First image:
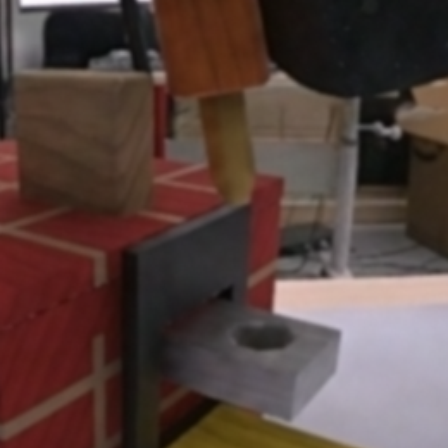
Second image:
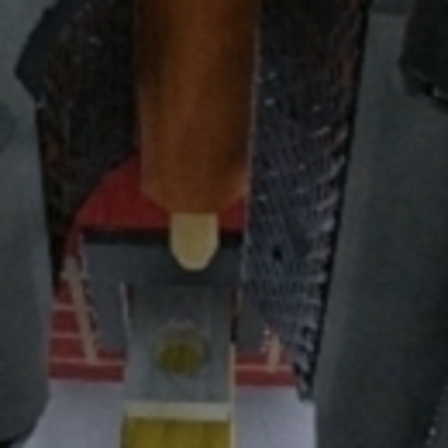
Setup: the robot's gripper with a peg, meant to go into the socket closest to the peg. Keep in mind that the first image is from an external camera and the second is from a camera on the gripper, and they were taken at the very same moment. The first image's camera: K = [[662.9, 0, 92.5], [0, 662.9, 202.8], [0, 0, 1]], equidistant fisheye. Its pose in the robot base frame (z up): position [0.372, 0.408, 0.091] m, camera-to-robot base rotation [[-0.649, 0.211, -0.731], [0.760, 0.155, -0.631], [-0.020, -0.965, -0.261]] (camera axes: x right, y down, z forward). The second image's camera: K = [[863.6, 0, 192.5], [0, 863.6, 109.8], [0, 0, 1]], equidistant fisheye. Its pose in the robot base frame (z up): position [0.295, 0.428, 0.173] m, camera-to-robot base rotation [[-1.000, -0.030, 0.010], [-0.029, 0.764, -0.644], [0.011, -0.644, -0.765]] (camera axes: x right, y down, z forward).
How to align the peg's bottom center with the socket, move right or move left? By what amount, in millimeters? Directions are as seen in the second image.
Left, 2.0 mm
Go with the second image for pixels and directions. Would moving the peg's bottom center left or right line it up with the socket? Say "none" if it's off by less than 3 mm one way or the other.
none
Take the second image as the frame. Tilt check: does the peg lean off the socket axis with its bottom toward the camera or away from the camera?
Toward
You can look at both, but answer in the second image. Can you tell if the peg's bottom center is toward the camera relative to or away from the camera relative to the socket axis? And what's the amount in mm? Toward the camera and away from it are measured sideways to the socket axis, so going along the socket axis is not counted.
Away, 5.8 mm
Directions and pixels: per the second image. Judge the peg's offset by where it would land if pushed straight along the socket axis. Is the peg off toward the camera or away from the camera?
away from the camera
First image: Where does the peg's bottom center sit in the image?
(237, 203)
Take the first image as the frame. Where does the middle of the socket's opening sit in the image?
(261, 335)
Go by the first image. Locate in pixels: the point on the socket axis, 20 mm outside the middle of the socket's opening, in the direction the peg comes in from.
(271, 193)
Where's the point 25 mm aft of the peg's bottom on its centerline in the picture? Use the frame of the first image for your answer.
(207, 19)
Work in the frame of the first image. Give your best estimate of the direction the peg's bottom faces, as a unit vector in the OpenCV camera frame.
[0.17, 0.98, 0.14]
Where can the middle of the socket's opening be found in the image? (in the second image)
(178, 349)
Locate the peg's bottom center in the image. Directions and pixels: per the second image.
(193, 261)
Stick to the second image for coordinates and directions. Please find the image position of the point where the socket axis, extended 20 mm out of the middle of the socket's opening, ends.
(178, 288)
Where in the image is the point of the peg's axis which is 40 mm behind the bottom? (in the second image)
(197, 19)
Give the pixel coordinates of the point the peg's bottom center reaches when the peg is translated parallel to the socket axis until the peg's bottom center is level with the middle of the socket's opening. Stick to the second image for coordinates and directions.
(192, 316)
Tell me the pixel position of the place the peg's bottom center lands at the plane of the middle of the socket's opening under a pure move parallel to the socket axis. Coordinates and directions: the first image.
(231, 320)
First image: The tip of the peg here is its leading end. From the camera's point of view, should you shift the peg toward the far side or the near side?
The near side
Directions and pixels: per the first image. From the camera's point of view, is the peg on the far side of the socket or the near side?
The far side
